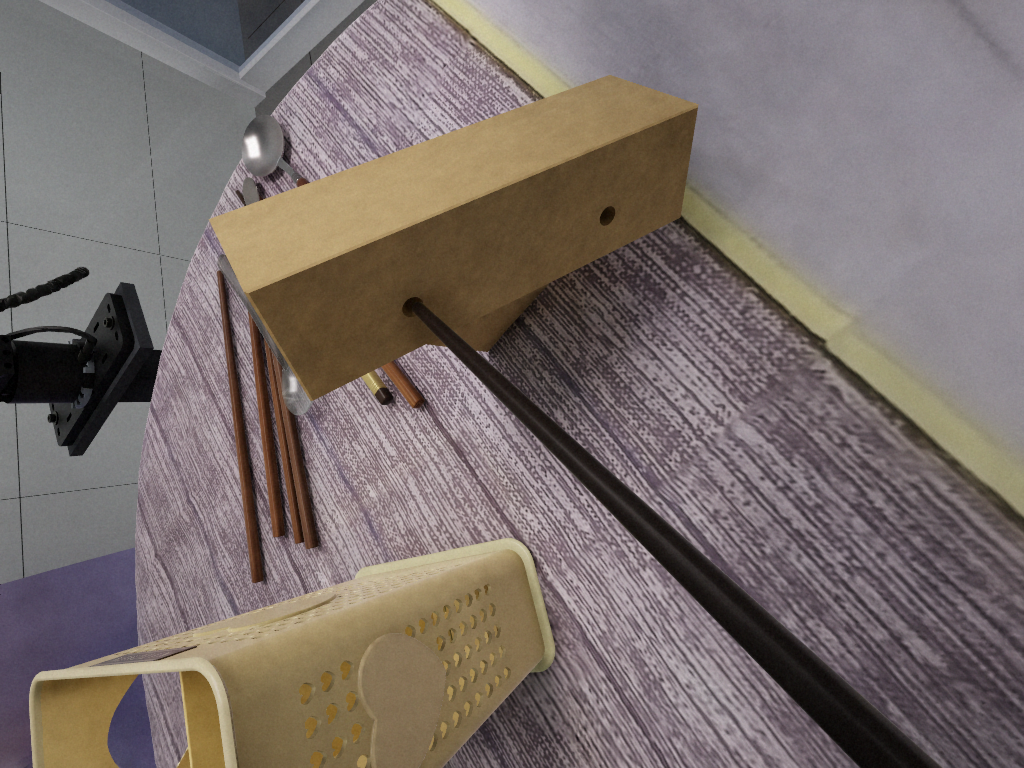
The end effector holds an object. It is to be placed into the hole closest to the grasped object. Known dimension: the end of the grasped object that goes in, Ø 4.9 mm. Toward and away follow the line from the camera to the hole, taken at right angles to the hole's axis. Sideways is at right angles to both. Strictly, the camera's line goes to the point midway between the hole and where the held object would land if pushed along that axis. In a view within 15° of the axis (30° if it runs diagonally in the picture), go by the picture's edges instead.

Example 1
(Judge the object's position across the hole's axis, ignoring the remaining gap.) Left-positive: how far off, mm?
-1 mm
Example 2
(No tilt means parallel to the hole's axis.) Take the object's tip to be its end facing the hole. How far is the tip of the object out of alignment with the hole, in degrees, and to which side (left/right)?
3 degrees, left
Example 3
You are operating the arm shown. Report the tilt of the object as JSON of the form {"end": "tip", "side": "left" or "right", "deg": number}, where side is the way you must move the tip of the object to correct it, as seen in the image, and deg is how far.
{"end": "tip", "side": "right", "deg": 3}
